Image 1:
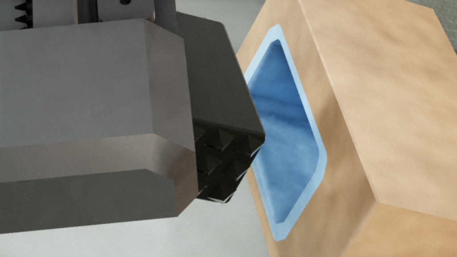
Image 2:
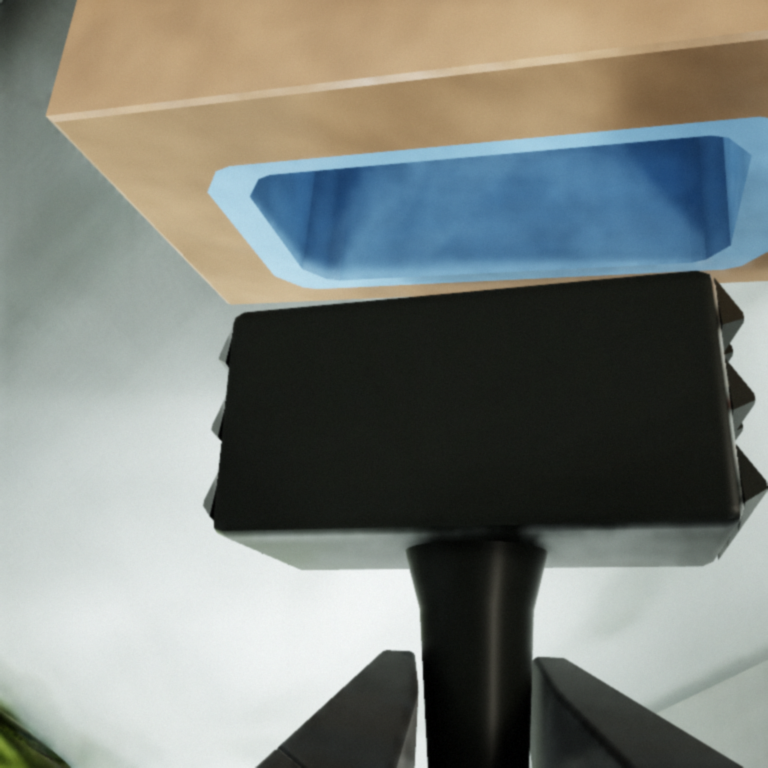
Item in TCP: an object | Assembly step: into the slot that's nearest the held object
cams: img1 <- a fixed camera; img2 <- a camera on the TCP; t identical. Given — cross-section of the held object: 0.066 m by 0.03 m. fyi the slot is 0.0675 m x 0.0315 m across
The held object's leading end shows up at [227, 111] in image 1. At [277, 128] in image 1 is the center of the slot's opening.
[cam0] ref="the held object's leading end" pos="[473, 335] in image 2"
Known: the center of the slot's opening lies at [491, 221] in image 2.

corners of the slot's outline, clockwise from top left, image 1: [276, 32], [322, 159], [277, 232], [237, 101]
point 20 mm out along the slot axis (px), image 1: [223, 114]
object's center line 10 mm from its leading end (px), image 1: [199, 105]
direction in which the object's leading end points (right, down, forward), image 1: [0.88, 0.19, 0.44]
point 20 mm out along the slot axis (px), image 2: [486, 346]
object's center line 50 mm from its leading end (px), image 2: [477, 724]
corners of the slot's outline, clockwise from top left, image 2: [236, 177], [757, 131], [727, 260], [311, 281]
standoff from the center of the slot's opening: 18.5 mm
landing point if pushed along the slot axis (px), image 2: [479, 219]
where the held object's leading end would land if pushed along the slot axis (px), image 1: [276, 123]

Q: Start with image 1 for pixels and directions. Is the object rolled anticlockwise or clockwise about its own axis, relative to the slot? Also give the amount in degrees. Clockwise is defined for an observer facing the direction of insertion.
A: 0 degrees

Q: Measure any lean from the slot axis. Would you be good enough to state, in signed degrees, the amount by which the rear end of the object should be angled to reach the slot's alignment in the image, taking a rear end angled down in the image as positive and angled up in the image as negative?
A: -2°

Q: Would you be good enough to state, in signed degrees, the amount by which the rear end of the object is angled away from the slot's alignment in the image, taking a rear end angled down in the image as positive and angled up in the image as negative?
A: +2°

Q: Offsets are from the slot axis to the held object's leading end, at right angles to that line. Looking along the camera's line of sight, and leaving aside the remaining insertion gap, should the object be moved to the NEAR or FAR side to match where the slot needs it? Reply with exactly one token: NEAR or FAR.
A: NEAR

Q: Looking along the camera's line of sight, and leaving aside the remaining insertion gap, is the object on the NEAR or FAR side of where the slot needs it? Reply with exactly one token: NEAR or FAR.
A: FAR

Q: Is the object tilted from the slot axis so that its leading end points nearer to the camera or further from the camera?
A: further

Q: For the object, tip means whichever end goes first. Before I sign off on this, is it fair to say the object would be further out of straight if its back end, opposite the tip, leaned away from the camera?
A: No

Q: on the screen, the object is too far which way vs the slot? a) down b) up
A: b

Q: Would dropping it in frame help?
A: Yes

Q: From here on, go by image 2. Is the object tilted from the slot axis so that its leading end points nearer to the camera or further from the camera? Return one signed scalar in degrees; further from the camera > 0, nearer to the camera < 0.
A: 0

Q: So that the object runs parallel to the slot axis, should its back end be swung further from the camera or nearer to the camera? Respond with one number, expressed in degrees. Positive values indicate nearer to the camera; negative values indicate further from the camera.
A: 0
